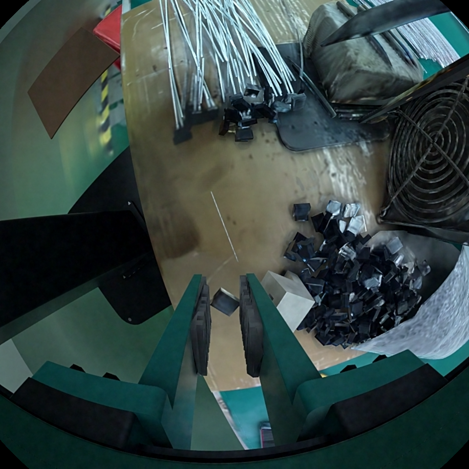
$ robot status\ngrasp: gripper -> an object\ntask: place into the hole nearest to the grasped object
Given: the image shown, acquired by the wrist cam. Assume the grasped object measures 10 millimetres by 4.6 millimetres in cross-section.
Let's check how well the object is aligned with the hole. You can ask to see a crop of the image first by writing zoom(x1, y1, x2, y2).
zoom(210, 260, 310, 360)
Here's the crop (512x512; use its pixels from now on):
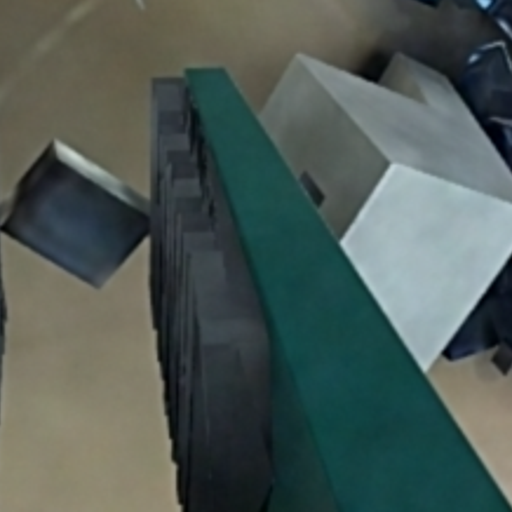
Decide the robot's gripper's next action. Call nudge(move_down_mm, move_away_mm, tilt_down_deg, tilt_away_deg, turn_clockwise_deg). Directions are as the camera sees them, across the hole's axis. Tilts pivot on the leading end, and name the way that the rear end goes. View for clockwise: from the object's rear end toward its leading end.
nudge(-7.6, -0.4, 13, -3, 1)
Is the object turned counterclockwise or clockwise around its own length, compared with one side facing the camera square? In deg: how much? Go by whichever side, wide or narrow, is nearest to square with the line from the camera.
21° clockwise
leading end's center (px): (125, 245)
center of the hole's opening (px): (289, 223)
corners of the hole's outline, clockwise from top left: (305, 169), (325, 197), (272, 277), (254, 247)
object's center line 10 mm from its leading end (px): (49, 198)
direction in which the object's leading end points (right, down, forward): [0.78, 0.59, 0.22]
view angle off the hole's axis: 55°
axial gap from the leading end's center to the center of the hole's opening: 18.9 mm
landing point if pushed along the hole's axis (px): (267, 286)
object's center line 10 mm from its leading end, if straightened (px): (42, 219)
